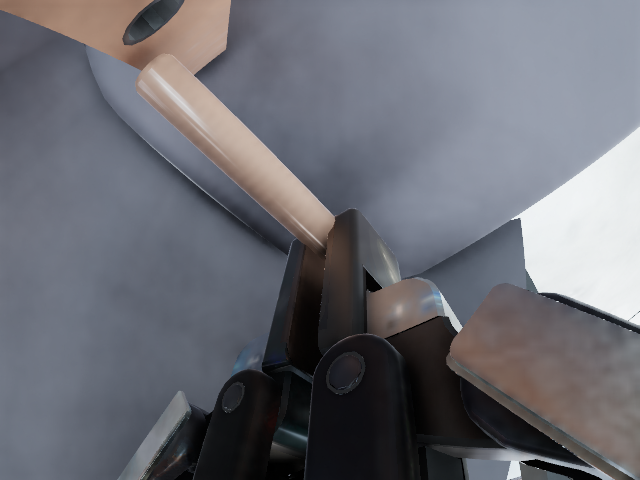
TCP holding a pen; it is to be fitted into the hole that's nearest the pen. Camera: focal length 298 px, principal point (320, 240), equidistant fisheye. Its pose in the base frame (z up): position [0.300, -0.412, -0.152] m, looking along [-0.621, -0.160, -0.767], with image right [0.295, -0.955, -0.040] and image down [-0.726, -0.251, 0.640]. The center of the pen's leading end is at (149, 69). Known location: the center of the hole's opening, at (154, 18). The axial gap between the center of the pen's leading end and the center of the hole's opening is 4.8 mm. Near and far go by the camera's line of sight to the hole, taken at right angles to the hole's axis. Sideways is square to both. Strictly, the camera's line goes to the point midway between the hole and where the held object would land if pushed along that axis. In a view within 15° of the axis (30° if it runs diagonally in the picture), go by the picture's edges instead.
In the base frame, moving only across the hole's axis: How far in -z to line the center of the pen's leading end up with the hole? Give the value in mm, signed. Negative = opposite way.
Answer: -3.9
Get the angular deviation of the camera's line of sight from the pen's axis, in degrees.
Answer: 75 deg
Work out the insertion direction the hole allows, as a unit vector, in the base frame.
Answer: [0.62, 0.78, 0.00]
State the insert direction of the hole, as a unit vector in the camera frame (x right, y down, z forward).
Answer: [-0.56, -0.65, -0.51]
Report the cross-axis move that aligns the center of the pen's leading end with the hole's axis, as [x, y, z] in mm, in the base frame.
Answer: [7.1, -5.6, 3.9]
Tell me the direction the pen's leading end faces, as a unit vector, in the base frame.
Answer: [0.57, 0.82, 0.05]
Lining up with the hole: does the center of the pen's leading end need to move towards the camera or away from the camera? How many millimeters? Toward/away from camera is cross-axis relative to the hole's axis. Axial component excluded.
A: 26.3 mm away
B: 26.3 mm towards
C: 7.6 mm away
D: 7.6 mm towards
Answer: D
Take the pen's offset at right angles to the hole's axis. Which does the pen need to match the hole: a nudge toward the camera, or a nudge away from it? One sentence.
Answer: It needs a nudge toward the camera.
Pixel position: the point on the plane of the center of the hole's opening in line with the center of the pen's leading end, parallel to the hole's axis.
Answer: (135, 52)
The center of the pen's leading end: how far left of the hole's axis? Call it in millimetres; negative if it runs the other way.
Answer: 6.3
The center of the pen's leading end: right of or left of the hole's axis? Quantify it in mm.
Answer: left, 6.3 mm
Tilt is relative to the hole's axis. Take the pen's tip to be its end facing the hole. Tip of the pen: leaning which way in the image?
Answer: Left
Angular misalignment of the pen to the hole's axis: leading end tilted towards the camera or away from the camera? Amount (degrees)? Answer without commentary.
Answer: towards, 1 deg
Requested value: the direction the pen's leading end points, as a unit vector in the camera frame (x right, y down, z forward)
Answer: [-0.62, -0.58, -0.53]
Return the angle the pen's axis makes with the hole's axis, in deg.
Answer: 5 deg
